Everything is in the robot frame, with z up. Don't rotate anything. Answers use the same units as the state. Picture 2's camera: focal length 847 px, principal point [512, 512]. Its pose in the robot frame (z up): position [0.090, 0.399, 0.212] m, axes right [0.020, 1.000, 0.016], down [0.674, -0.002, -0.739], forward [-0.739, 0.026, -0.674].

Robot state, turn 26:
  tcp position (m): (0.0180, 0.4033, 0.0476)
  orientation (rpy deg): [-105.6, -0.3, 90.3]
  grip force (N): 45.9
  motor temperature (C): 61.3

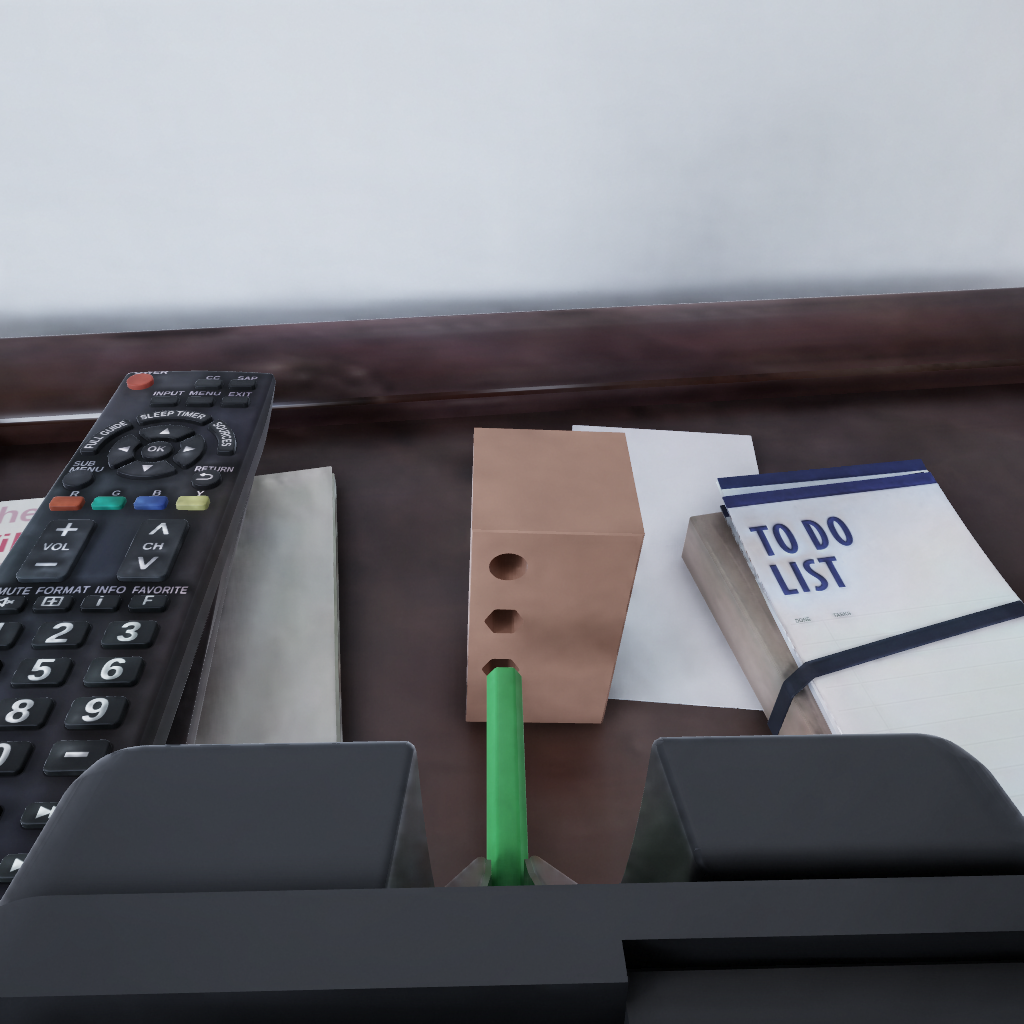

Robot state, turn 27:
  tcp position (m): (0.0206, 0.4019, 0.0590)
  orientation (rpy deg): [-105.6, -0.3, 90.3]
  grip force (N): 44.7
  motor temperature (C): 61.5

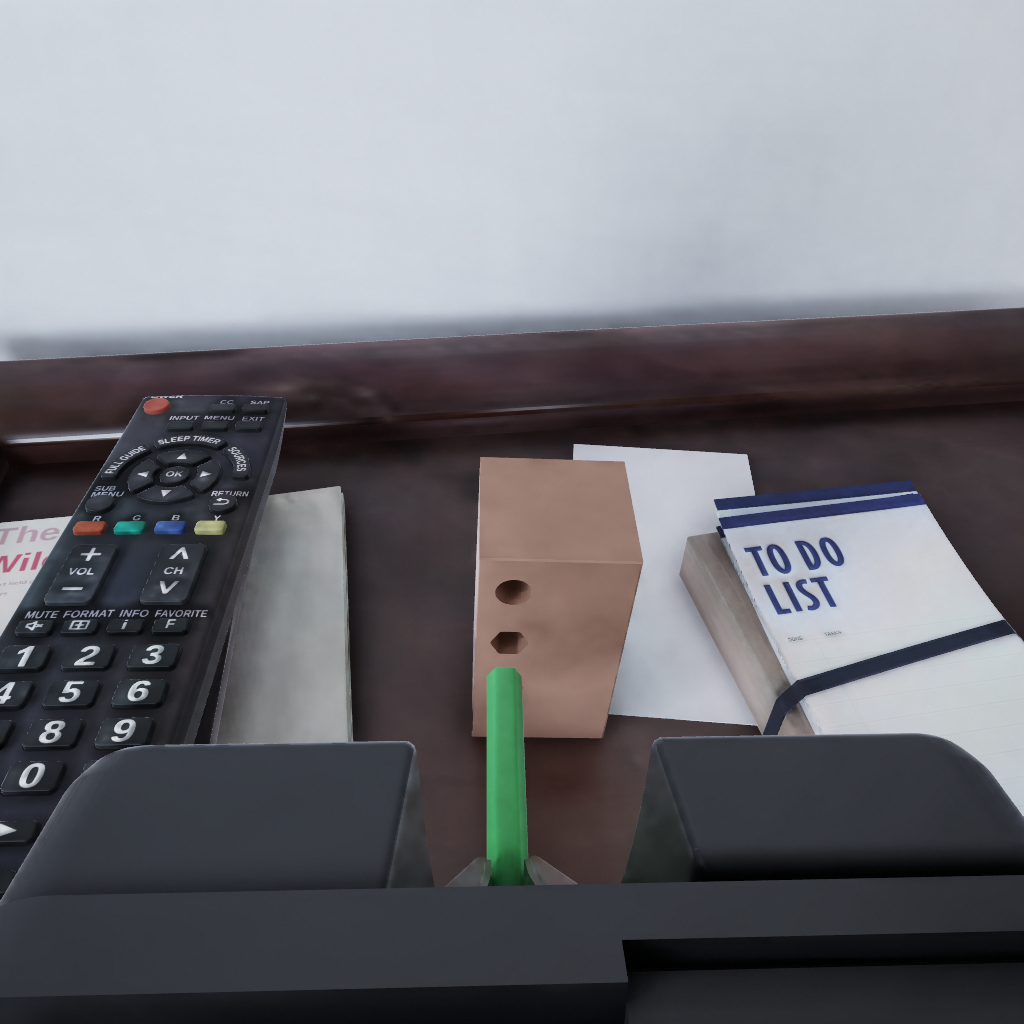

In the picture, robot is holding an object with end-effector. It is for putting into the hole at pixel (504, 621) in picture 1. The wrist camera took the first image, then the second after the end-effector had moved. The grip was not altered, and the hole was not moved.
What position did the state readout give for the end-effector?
(0.0206, 0.4019, 0.0590)
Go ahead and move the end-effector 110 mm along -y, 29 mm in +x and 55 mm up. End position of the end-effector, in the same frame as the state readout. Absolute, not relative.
(0.0496, 0.2919, 0.1140)
